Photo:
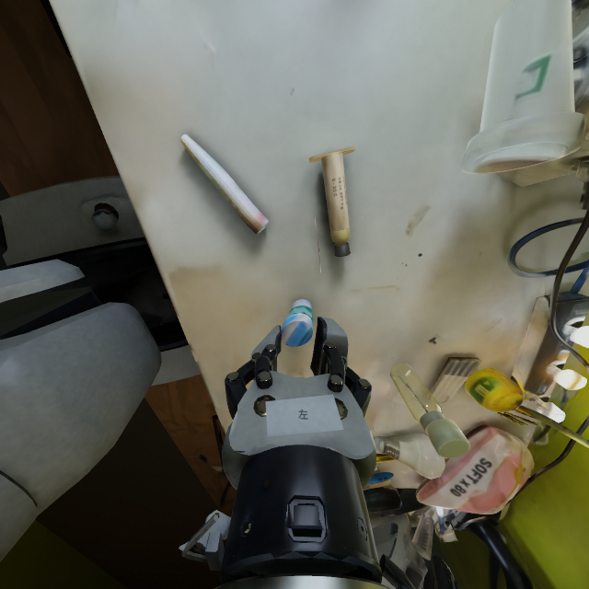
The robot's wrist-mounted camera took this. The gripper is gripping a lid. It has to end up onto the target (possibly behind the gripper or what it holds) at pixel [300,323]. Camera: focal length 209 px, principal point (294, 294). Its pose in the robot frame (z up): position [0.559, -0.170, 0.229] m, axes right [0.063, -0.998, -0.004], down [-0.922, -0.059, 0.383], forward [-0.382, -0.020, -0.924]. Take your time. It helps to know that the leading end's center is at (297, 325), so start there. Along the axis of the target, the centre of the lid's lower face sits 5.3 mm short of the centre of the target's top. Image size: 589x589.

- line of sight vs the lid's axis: 36°

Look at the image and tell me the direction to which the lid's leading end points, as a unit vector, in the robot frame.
[0.09, 0.02, -1.00]

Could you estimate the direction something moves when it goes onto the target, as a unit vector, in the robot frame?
[0.00, 0.00, -1.00]
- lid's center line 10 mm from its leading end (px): (297, 331)
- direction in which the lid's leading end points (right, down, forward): [-0.01, -0.47, 0.88]

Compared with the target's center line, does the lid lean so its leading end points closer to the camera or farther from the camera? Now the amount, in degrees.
5° closer

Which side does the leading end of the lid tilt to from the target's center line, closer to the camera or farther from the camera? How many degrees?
5° closer

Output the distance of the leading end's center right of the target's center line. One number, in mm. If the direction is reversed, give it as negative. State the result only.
-3

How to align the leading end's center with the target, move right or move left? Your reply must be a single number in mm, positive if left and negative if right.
-3
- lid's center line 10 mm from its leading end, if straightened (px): (297, 331)
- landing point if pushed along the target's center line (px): (297, 323)

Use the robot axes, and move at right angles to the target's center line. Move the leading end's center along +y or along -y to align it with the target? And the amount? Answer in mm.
3 mm -y
